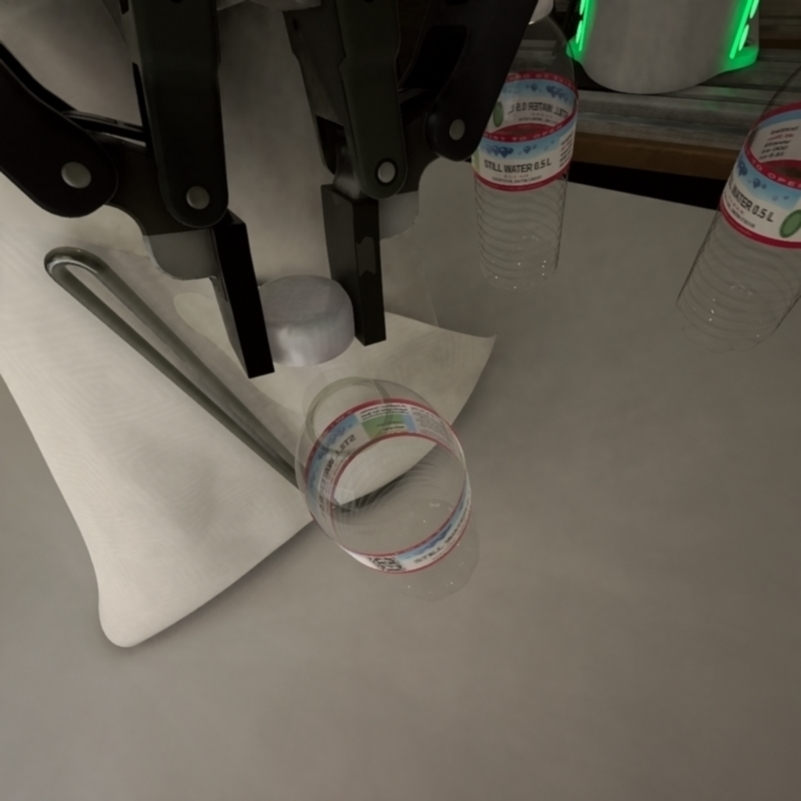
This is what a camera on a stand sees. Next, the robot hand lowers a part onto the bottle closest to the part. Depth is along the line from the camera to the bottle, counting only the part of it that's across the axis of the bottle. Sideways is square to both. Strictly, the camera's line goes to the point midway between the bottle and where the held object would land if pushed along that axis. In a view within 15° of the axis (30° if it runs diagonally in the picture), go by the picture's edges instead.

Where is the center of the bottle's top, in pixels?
(338, 397)
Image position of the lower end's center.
(304, 334)
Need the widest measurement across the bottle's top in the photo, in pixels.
77 px
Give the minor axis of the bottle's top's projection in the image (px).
63 px
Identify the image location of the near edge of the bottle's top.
(355, 426)
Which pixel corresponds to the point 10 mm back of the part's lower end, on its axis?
(300, 304)
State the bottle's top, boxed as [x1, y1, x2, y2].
[302, 365, 375, 432]
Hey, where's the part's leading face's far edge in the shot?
(286, 309)
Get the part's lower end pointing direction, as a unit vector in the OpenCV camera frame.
[-0.03, 0.71, 0.70]
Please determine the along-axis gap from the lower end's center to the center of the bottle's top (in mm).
13.8 mm
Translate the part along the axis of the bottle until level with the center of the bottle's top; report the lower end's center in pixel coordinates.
(320, 362)
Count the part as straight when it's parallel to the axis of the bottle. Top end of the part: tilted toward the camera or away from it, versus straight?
Away
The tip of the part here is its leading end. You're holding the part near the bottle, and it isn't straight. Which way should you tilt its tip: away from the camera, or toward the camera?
away
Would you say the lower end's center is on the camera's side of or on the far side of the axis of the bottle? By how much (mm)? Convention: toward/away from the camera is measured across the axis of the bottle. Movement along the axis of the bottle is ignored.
far side, 14.9 mm
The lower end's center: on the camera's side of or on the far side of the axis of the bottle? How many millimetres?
far side, 14.9 mm
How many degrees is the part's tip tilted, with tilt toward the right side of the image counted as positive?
-18.3°
